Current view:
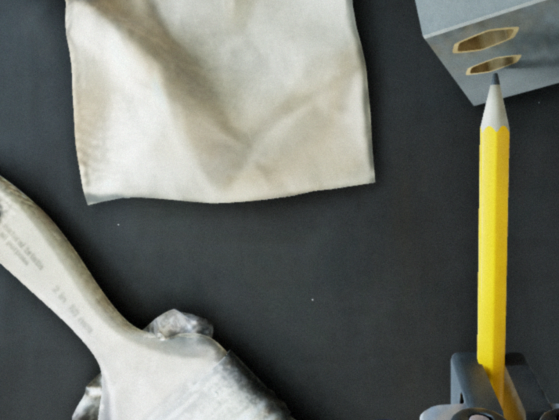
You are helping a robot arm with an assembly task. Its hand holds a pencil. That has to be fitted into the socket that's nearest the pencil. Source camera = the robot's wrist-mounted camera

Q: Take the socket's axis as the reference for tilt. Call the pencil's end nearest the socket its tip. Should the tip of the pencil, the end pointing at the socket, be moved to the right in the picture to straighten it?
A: No
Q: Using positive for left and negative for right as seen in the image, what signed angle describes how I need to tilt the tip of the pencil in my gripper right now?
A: 13°
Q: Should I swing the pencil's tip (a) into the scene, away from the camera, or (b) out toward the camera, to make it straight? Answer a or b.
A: a
